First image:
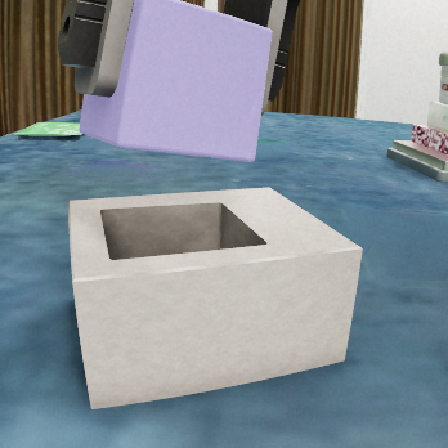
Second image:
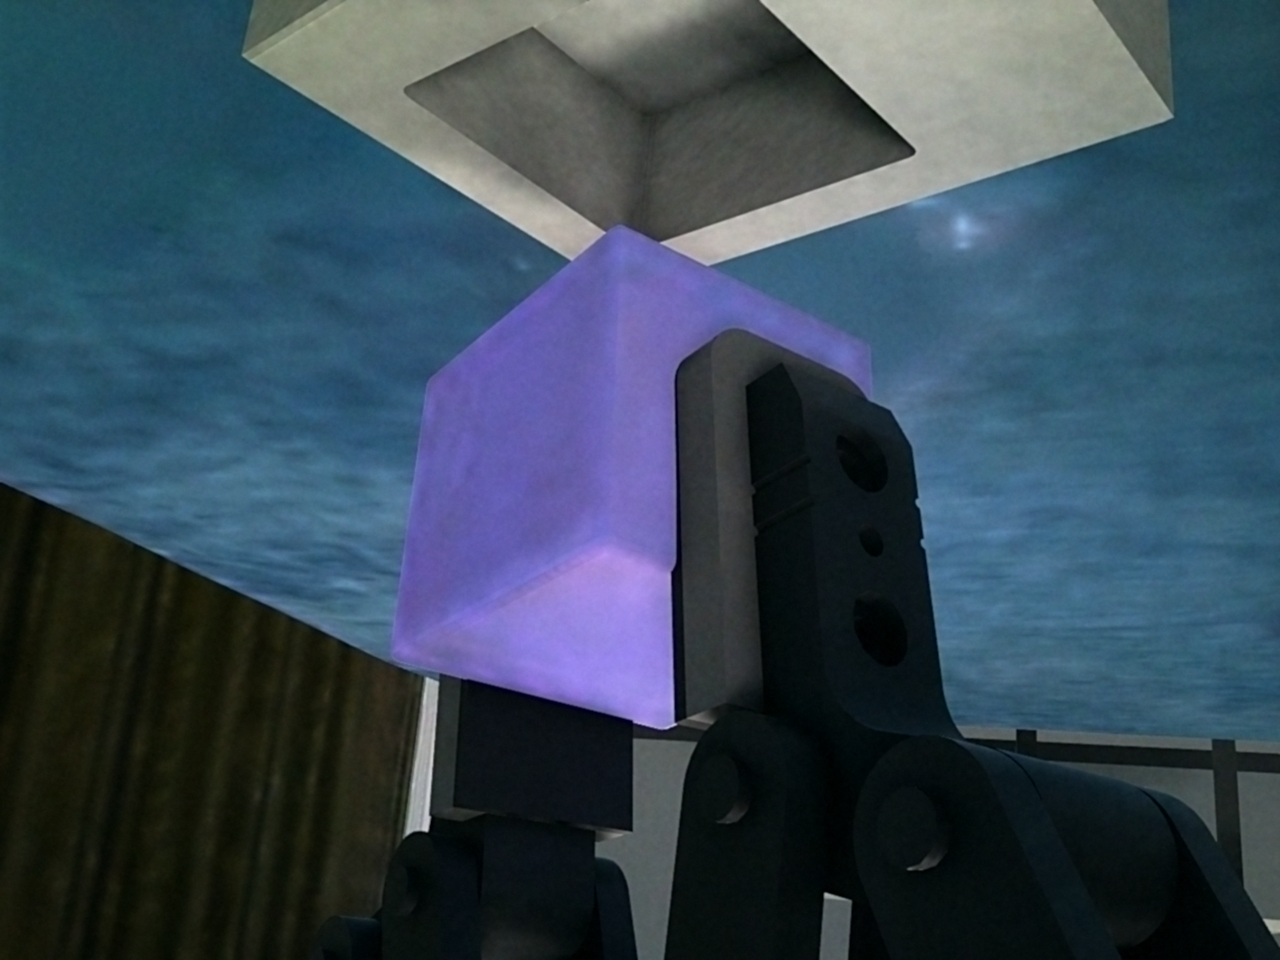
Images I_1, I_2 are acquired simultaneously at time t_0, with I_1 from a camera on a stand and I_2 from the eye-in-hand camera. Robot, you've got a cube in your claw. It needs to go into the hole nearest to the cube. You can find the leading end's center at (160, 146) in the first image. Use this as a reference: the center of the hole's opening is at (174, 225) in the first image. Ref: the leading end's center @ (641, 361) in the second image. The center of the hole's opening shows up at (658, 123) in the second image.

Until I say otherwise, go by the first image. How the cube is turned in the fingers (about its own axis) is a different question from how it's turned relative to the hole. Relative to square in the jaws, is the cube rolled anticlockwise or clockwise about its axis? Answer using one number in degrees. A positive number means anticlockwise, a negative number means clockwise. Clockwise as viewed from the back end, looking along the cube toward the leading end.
0.6
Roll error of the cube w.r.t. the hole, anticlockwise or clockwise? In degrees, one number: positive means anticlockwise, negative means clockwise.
13.7
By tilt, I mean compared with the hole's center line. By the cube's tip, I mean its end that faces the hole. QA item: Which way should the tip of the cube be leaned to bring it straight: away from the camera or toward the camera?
The tip should be leaned 6.8° away from the camera.
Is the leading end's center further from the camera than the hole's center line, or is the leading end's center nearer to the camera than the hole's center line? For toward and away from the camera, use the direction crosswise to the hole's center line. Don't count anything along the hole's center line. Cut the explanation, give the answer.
Nearer
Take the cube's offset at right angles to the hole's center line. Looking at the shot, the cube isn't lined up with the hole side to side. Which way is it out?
Left
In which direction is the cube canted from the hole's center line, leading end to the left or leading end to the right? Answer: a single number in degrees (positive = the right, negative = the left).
-8.5
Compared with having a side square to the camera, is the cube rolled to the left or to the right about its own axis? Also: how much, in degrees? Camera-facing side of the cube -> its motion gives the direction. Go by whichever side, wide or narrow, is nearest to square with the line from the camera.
Right, 25.9°
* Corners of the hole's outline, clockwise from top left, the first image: (97, 209), (221, 200), (268, 244), (110, 260)
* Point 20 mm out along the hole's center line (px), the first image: (174, 160)
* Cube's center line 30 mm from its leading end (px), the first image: (178, 37)
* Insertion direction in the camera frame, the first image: [-0.04, 0.95, 0.32]
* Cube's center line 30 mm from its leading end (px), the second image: (638, 603)
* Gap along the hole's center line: 25.7 mm
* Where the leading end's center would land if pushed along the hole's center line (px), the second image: (660, 168)
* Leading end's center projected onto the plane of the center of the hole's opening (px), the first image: (160, 235)
